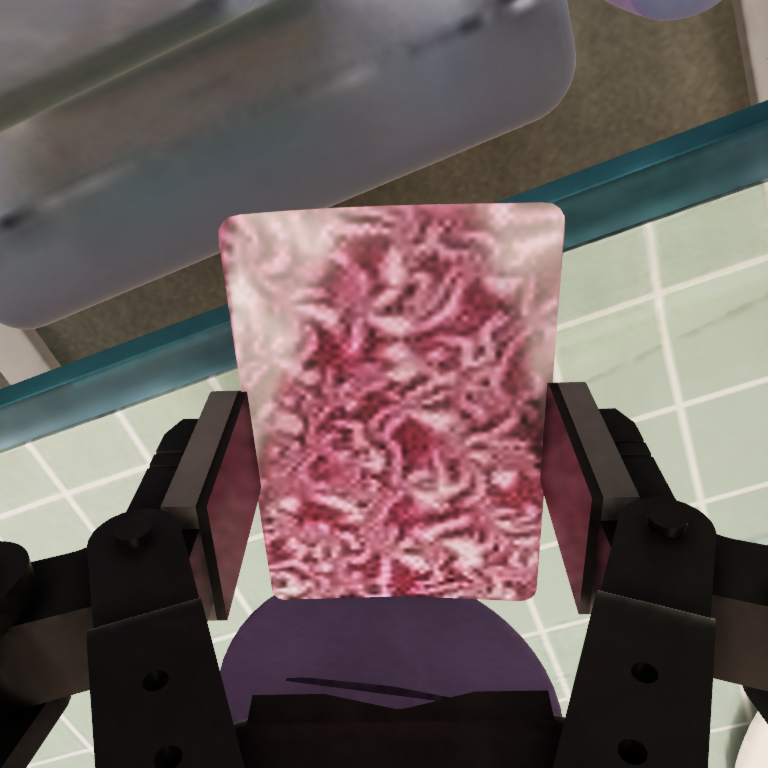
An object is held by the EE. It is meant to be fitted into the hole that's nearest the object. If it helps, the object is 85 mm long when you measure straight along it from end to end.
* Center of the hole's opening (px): (393, 690)
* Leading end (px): (403, 598)
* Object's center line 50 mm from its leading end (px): (396, 397)
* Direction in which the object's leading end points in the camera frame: [0.04, 0.87, 0.49]
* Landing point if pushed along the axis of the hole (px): (370, 737)
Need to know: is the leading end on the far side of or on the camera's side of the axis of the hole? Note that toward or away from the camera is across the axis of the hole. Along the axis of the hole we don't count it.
Camera's side
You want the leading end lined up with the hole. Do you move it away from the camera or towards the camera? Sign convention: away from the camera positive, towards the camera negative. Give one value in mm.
15
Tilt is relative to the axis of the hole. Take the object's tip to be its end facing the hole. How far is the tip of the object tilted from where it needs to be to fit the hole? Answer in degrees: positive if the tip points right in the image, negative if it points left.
+11°
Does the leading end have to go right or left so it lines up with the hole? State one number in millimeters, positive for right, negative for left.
3
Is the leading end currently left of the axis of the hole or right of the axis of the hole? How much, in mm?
Left, 3 mm
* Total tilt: 11 degrees
